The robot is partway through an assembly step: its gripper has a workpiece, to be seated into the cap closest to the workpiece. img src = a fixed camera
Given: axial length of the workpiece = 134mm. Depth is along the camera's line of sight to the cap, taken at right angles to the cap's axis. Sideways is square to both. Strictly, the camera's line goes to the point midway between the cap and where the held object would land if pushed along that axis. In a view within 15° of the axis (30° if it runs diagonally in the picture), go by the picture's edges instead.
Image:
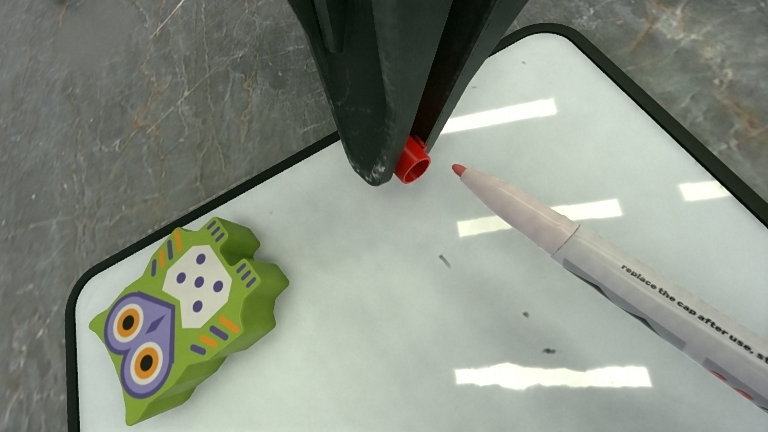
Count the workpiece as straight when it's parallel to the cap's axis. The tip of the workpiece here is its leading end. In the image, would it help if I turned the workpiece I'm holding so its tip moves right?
Yes

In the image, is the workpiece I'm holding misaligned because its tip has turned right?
No

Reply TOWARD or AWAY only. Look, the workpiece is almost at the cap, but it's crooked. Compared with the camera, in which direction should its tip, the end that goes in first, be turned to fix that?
TOWARD

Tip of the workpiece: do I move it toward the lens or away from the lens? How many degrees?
Toward the lens, 3°
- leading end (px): (452, 165)
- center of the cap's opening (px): (416, 171)
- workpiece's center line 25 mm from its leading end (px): (533, 220)
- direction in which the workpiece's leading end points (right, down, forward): [-0.68, -0.61, 0.41]
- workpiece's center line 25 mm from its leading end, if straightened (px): (519, 233)
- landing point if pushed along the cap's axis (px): (440, 152)
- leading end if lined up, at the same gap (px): (428, 184)
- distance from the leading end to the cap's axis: 8.5 mm
